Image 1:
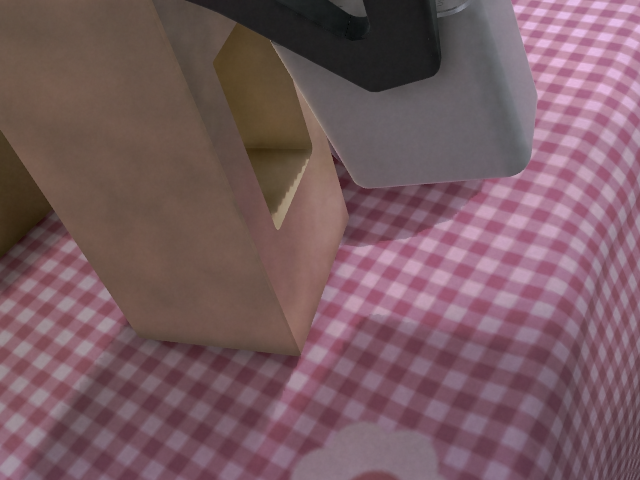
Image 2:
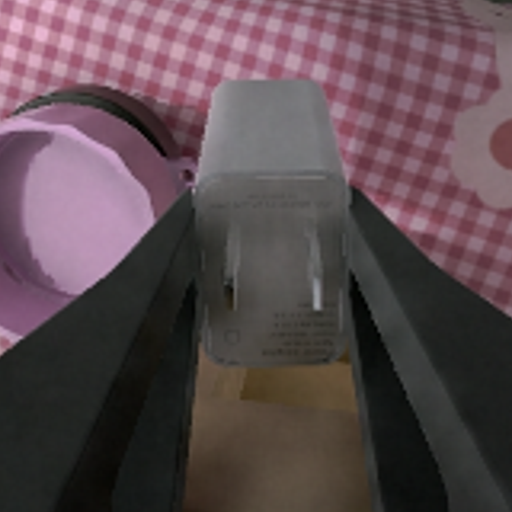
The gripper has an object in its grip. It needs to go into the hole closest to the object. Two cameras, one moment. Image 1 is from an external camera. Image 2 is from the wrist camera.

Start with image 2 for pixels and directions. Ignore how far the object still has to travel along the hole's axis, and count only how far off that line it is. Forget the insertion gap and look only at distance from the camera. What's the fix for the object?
Move it away from the camera.

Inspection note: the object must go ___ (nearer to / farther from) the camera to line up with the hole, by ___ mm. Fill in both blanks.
Farther from, 3 mm

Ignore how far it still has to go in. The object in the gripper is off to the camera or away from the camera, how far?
To the camera, 3 mm.

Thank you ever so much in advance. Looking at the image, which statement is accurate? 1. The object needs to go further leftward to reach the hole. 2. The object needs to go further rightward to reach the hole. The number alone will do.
2

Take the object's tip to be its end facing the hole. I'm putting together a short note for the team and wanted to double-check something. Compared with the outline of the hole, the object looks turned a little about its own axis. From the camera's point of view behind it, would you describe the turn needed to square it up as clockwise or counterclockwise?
Clockwise

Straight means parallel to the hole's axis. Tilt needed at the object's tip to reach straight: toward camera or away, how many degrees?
Toward, 9.1°

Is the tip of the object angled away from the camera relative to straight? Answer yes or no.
yes

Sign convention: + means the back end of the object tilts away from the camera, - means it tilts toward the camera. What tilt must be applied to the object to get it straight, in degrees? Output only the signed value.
+9.1
